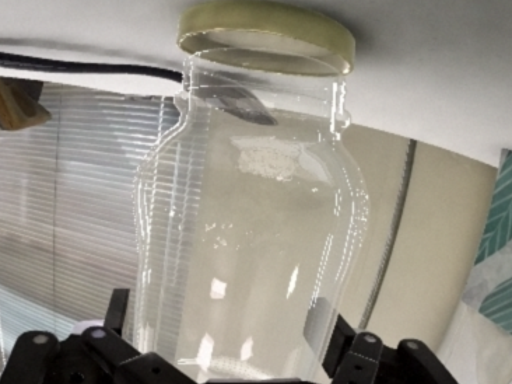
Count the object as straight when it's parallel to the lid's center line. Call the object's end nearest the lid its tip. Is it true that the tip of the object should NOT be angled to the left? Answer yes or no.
yes

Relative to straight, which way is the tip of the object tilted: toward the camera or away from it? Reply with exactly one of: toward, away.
away

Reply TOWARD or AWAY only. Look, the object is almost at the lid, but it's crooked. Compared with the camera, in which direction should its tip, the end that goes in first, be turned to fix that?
TOWARD

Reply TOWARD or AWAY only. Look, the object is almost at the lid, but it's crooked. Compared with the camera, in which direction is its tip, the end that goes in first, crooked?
AWAY
